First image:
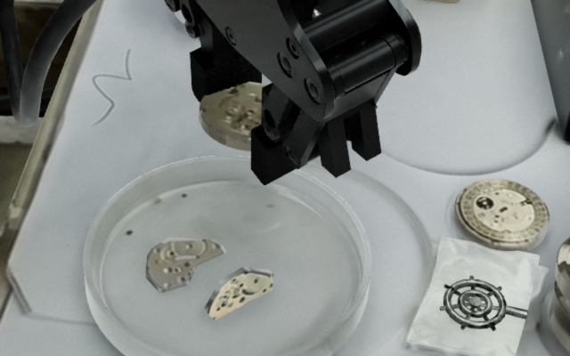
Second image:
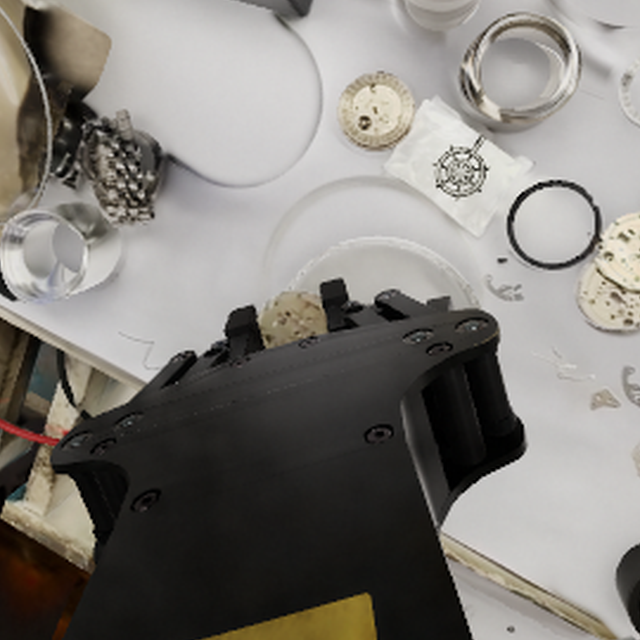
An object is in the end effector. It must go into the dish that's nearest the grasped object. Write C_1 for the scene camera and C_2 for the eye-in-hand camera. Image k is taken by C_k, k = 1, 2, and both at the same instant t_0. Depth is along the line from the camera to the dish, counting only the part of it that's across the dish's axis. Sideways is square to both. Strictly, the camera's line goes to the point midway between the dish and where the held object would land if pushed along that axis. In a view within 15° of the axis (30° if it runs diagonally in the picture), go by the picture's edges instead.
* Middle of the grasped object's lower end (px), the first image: (248, 119)
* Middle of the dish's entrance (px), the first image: (228, 251)
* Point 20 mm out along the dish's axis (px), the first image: (229, 197)
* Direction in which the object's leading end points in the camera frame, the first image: [-0.13, 0.75, 0.65]
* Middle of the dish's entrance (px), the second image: (376, 347)
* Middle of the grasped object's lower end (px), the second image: (297, 332)
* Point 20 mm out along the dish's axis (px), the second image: (371, 367)
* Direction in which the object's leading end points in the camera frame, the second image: [0.23, -0.02, 0.97]
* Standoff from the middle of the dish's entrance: 24.9 mm
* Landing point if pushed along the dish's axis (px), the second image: (313, 312)
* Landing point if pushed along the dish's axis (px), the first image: (246, 186)
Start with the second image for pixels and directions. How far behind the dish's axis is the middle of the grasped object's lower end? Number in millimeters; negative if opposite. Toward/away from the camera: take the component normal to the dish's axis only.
-0.5
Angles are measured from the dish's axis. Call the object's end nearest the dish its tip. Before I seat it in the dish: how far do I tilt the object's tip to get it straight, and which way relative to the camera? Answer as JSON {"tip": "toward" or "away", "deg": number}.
{"tip": "toward", "deg": 4}
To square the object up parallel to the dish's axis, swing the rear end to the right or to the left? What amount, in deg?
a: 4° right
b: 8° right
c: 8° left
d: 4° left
a
